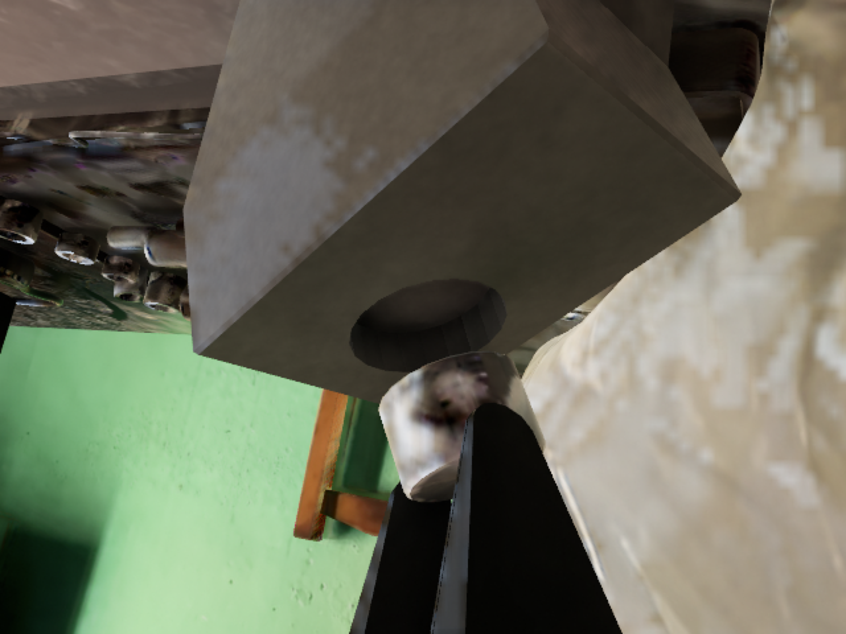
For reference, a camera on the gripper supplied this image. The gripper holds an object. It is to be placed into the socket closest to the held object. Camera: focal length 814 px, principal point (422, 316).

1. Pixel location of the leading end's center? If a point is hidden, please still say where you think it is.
(445, 385)
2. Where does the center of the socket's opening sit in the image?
(429, 329)
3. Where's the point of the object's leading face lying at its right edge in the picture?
(513, 361)
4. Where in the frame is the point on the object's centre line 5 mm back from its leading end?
(458, 420)
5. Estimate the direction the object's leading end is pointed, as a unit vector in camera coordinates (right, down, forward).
[-0.31, -0.84, 0.45]
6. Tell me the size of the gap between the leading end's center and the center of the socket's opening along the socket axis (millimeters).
12.6 mm
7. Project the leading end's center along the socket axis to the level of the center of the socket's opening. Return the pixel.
(424, 305)
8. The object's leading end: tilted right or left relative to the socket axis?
left
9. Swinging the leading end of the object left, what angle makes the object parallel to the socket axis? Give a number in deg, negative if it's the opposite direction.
-5
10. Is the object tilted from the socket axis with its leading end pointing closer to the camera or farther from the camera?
closer
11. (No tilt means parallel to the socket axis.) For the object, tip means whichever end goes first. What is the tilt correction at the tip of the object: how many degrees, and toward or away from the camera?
6° away from the camera
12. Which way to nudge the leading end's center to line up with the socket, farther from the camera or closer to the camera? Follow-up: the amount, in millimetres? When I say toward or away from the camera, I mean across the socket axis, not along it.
farther, 6.1 mm
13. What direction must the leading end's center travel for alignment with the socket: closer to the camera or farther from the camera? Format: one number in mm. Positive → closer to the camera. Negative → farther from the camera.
-6.1
